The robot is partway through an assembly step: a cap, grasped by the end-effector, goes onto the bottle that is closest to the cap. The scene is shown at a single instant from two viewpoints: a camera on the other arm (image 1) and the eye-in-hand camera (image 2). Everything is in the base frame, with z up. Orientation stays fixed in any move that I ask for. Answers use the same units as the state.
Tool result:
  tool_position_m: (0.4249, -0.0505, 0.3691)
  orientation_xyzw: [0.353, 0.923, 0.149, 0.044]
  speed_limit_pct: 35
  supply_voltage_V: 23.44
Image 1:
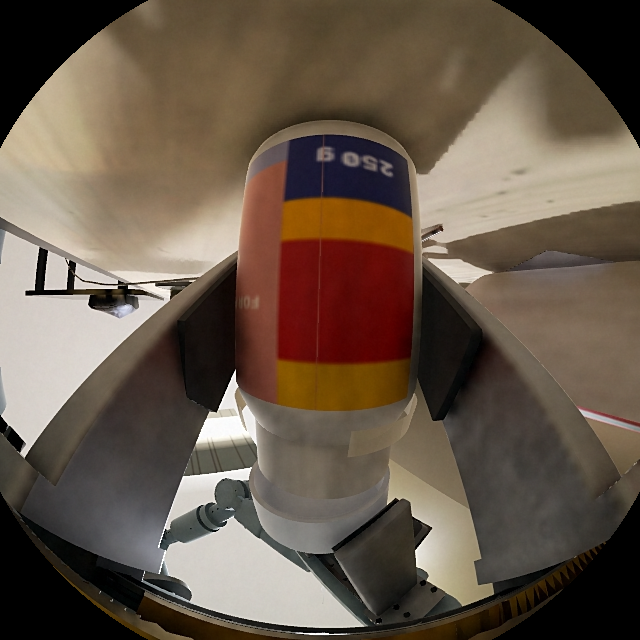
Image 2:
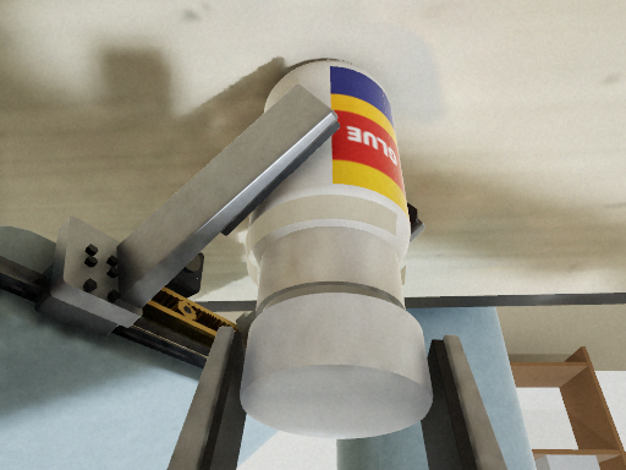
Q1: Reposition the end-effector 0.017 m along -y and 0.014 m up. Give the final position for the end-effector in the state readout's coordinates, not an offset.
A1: (0.4249, -0.0675, 0.3831)
